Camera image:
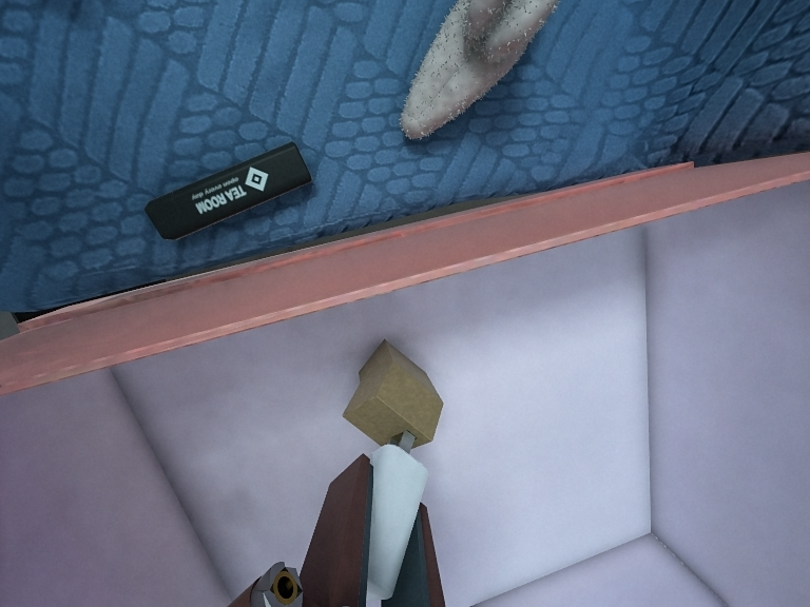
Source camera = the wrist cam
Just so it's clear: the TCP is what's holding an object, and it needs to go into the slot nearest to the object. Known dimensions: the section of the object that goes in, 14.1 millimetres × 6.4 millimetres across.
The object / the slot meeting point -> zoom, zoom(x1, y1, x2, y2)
zoom(330, 410, 470, 550)
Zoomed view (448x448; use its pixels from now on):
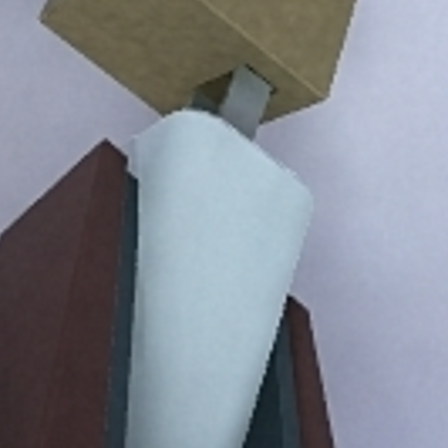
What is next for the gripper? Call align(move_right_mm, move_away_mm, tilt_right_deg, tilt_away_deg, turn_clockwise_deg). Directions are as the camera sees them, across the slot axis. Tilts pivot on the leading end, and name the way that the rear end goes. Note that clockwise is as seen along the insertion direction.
align(0.4, 1.9, 1, 3, 5)
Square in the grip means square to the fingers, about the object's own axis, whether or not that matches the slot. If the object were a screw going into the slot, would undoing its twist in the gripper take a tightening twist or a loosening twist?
It would take a tightening twist of 7 degrees.
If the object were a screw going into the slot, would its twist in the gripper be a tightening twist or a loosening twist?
It would be a loosening twist of 7 degrees.
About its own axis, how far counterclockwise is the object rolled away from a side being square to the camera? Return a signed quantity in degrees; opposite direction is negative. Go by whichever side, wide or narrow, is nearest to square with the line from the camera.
-22
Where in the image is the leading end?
(232, 89)
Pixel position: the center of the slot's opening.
(235, 89)
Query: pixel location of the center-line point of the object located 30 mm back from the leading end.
(158, 277)
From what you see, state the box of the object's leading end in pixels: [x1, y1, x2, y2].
[193, 62, 273, 115]
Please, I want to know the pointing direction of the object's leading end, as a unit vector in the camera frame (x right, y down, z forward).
[0.33, -0.53, 0.78]
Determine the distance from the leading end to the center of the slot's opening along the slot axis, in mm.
1.3 mm
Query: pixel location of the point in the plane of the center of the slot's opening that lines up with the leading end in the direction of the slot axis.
(234, 82)
